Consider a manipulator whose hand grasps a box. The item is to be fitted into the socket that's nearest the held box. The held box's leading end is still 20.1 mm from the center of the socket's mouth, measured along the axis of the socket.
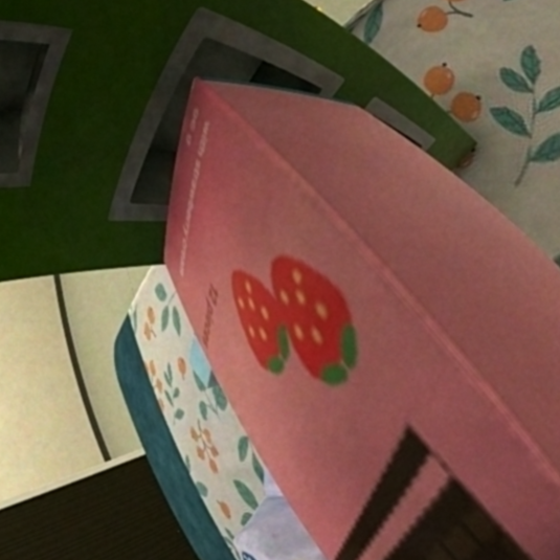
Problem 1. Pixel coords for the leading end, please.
[251, 176]
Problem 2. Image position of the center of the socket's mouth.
[225, 138]
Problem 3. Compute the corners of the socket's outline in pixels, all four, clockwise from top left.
[204, 36], [323, 88], [243, 210], [127, 204]
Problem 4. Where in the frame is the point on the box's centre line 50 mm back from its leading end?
[355, 306]
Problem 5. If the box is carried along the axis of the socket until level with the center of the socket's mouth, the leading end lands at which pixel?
[223, 139]
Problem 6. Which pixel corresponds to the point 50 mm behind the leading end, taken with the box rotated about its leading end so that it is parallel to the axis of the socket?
[361, 319]
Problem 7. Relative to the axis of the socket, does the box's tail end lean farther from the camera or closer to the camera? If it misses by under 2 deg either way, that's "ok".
Closer
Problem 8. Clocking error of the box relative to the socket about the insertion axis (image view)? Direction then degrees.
CCW 12 deg
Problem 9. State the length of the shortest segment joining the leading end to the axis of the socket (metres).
0.000 m
